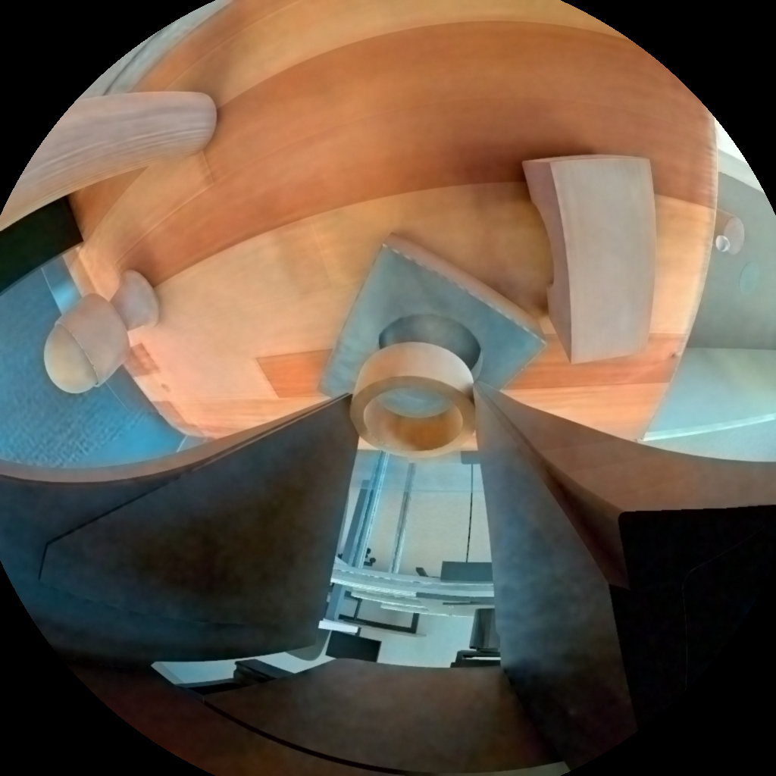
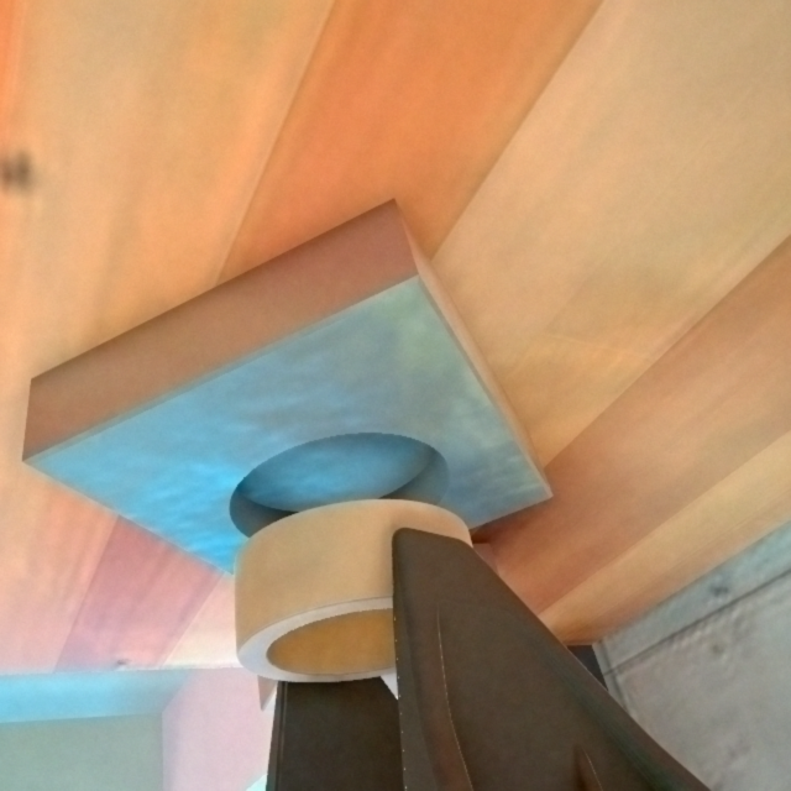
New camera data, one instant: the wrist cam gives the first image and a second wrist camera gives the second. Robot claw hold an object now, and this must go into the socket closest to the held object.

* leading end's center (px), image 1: (415, 389)
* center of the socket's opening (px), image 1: (427, 361)
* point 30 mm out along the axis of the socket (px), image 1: (418, 423)
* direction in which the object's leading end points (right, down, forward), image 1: [0.13, -0.70, 0.70]
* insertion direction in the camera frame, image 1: [0.19, -0.68, 0.71]
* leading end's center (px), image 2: (354, 555)
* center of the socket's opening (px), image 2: (342, 498)
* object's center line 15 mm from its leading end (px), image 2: (364, 643)
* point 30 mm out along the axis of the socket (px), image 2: (372, 659)
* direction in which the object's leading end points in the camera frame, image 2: [-0.15, -0.81, 0.57]
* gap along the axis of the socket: 0.013 m
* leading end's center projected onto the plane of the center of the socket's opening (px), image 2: (341, 488)
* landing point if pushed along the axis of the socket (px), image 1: (419, 365)

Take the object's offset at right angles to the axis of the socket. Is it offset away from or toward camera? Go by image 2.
Toward

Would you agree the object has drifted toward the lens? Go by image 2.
Yes

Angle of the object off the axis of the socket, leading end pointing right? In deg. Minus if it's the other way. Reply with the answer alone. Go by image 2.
3.3

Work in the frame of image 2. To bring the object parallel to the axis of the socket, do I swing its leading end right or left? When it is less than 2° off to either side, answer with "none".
left

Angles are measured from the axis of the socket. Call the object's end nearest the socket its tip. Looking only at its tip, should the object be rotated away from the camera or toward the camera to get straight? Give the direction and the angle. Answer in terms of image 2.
Away from the camera, 1.9°

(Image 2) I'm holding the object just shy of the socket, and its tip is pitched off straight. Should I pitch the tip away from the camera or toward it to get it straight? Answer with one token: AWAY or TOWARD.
AWAY
